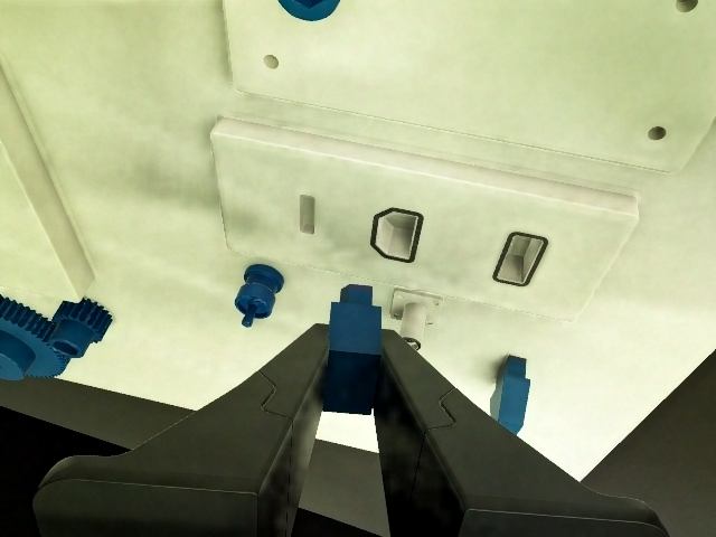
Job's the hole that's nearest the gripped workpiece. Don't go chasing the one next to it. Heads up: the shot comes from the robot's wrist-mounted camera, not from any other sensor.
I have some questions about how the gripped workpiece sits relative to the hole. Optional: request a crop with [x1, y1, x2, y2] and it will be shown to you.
[260, 180, 550, 470]
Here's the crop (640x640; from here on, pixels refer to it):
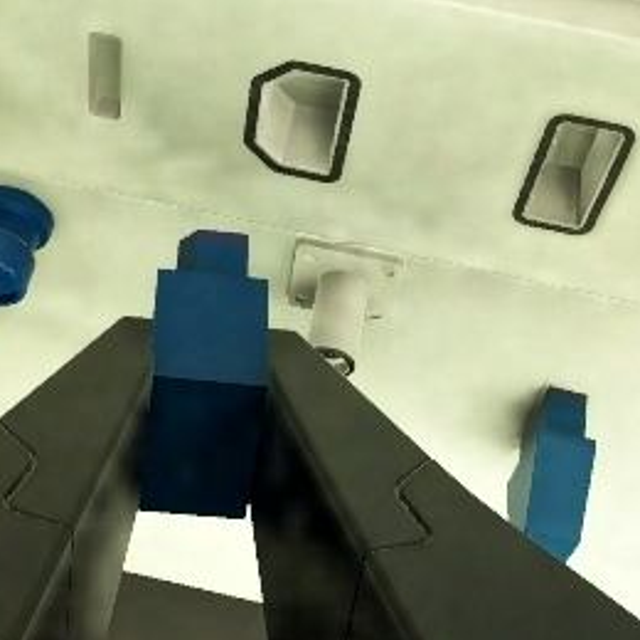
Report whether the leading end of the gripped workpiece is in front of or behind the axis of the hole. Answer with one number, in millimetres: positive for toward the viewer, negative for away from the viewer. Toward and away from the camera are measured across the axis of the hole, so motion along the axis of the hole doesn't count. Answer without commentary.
1.9
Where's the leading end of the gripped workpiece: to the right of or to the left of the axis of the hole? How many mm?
6.4 mm left
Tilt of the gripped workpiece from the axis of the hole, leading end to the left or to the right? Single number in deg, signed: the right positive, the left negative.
-8
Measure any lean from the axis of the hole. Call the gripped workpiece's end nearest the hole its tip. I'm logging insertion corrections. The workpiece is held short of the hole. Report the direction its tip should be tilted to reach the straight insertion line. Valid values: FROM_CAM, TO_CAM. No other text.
TO_CAM
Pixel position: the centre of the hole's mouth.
(299, 122)
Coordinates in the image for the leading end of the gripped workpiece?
(207, 283)
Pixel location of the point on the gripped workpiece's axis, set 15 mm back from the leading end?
(203, 373)
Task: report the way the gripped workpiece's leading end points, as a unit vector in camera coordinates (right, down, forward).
[0.03, -0.61, 0.79]
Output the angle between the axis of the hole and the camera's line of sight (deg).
48
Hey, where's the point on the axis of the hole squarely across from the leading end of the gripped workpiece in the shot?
(257, 305)
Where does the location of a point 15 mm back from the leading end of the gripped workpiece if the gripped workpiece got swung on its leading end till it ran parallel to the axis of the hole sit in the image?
(179, 389)
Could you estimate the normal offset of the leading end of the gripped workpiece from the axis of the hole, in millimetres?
6.7
